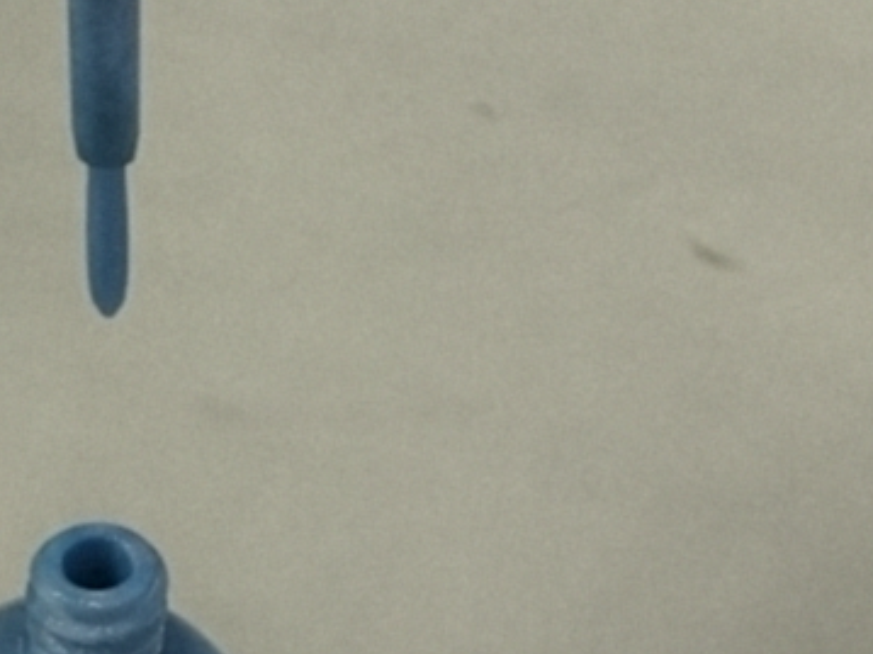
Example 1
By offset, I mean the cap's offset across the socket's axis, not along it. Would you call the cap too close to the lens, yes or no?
Yes
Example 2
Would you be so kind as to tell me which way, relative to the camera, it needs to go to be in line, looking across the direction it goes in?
Away from the camera
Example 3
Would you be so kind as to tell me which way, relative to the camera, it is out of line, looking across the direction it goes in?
Toward the camera
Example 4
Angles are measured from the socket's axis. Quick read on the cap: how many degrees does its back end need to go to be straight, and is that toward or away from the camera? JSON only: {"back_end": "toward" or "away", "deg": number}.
{"back_end": "toward", "deg": 3}
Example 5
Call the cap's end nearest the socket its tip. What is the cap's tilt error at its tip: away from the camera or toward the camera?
The tip is off by 3° toward the camera.
